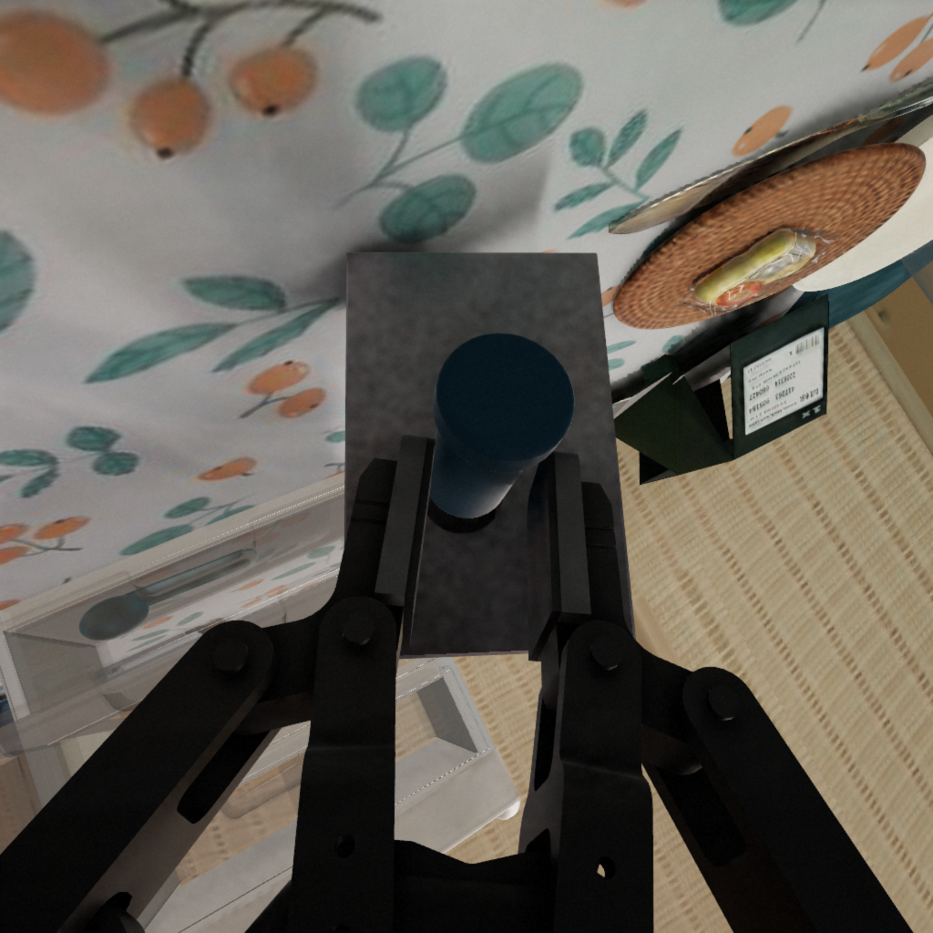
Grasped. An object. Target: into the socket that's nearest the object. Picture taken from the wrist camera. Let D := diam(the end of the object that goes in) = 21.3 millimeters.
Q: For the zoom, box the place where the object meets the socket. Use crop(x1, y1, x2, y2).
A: crop(370, 360, 640, 630)
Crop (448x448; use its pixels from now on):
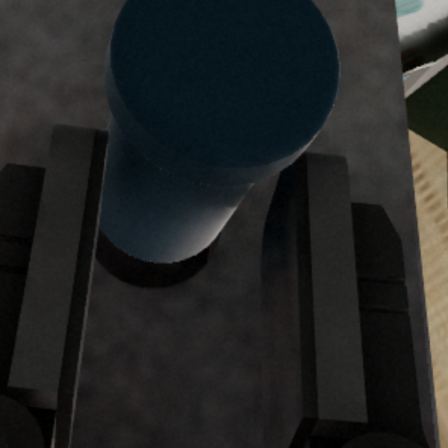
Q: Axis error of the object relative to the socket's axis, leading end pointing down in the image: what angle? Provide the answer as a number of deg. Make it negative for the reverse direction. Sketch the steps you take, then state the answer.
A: Leading end at (159, 196)
30 mm back along its center line: (197, 117)
If it were straight, that would be at (173, 140)
The difference has a component of 24.2 px up in the image
At about 7.52 px/mm, that's 24.2 / 7.52 = 3.2 mm
Its back end leans asin(3.2 / 30) = 6° that way, so its leading end points down in the image
Answer: +6
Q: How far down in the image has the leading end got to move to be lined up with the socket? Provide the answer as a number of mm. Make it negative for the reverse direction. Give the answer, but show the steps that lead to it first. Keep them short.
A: Leading end at (159, 196), socket at (152, 219)
Gap along the axis ≈ 15.1 mm
Pushed straight in, it lands at (153, 217)
Its miss has a component of 1.8 px up in the image
Scale that way ≈ 5.86 px/mm
Offset = 1.8 / 5.86 = 0.3 mm
Answer: +0.3
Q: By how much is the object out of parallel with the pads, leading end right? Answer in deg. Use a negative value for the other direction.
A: -5
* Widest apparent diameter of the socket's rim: 138 px
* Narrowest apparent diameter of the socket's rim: 134 px
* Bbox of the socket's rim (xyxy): [83, 153, 221, 287]
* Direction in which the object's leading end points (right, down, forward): [-0.17, 0.35, 0.92]
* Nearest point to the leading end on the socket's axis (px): (158, 198)
